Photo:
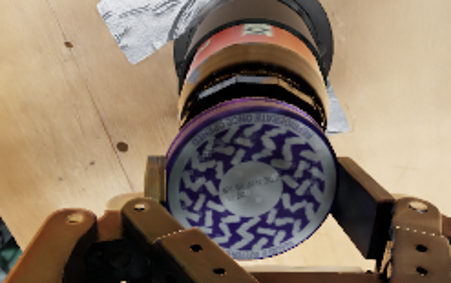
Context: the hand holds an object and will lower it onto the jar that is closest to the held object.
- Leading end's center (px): (246, 179)
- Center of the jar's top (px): (250, 151)
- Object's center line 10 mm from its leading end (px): (251, 192)
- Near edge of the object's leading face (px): (247, 97)
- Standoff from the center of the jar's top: 13 mm
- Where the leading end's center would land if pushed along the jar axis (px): (247, 162)
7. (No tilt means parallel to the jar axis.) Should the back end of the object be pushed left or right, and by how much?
Left, 11°
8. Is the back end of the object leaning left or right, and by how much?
Right, 11°
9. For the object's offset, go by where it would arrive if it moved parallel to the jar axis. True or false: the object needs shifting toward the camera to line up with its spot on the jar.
True
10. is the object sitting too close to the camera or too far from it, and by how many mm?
too far from the camera, 6 mm
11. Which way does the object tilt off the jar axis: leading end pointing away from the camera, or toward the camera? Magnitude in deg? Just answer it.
Away, 5 degrees
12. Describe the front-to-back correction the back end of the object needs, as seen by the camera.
Leaning away from the camera
